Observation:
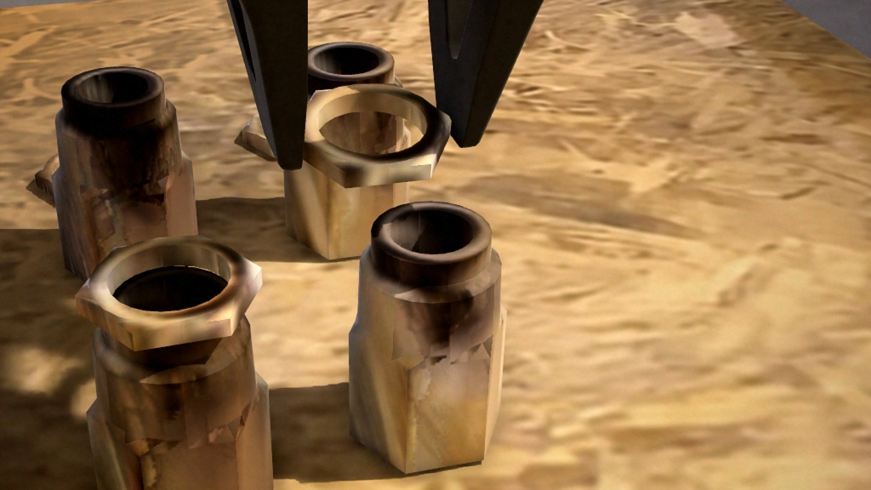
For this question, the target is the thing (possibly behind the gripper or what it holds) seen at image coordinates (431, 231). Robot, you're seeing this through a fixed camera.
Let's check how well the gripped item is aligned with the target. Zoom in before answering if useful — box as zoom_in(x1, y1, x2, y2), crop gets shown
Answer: zoom_in(160, 30, 590, 460)
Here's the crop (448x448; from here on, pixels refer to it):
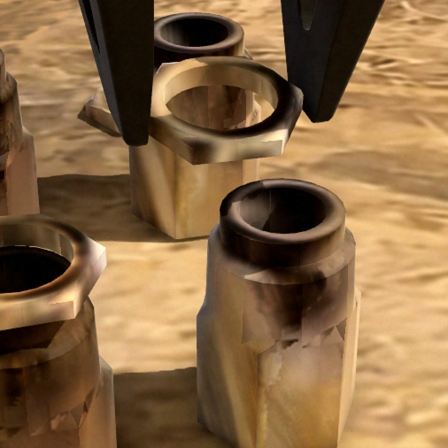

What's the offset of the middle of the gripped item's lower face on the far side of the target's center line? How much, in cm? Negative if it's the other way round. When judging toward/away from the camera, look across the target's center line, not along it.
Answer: +0.9

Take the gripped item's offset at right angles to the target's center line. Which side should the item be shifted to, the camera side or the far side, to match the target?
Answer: The camera side, 9 mm.

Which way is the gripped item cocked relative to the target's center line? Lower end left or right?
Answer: Left

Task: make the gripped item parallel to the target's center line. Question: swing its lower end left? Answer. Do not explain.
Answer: No

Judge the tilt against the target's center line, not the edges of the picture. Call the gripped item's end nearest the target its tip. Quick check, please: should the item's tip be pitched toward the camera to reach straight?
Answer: Yes

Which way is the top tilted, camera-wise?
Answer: Toward the camera.

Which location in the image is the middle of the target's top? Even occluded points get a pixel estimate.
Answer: [282, 210]

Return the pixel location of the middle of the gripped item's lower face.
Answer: [219, 116]

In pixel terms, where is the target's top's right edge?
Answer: [346, 211]

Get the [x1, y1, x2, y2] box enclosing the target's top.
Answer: [219, 178, 346, 244]

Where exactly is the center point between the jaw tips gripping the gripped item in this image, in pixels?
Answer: [221, 118]

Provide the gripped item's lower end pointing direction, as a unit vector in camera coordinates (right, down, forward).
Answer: [-0.07, 0.77, 0.63]

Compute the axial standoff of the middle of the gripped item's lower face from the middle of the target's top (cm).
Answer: 1.3 cm

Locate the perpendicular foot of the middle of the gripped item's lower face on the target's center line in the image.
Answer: [284, 142]

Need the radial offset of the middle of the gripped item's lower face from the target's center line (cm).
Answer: 1.4 cm
